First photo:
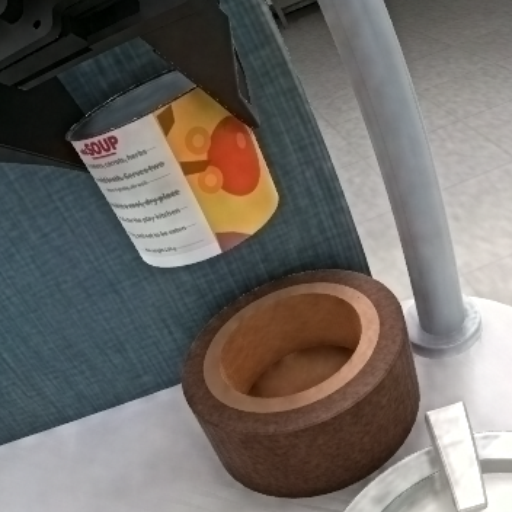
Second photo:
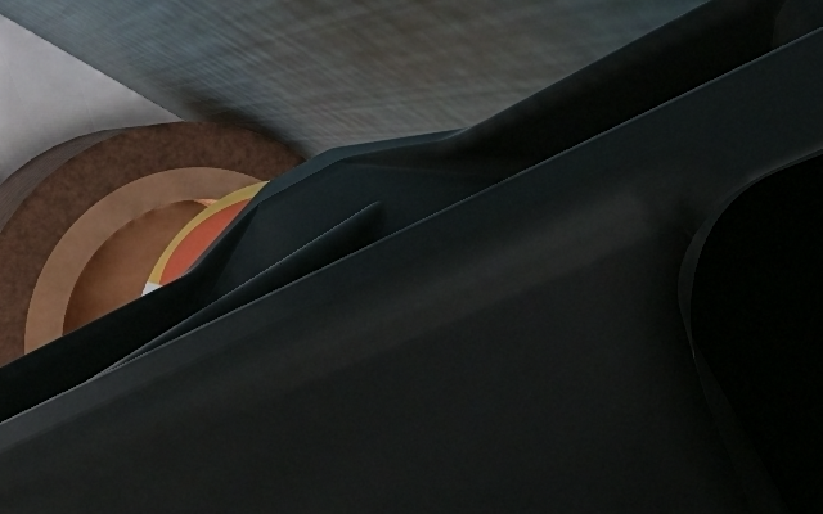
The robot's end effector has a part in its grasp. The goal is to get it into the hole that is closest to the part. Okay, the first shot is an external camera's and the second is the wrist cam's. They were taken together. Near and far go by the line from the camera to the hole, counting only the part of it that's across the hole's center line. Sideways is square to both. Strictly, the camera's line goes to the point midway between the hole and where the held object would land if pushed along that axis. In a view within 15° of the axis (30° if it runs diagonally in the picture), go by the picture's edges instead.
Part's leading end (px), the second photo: (296, 344)
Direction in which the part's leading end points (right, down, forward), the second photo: [-0.58, -0.07, 0.81]

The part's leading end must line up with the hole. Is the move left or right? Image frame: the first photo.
Right

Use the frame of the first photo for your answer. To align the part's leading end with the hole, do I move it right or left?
Right
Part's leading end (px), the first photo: (208, 222)
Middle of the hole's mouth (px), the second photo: (203, 333)

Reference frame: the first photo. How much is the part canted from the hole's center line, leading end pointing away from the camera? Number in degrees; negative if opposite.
-1
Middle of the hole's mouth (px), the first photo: (288, 341)
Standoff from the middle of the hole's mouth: 64.2 mm
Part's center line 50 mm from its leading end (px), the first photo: (149, 108)
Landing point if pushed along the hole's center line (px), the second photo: (173, 297)
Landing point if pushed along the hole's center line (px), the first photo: (263, 343)
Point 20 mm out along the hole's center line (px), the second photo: (236, 347)

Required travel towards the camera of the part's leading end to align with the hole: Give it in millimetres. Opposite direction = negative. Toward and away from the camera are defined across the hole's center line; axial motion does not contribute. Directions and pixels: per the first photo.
5.9

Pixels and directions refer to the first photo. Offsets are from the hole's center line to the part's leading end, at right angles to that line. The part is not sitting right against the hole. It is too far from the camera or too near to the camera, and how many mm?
Too far from the camera, by 5.9 mm.
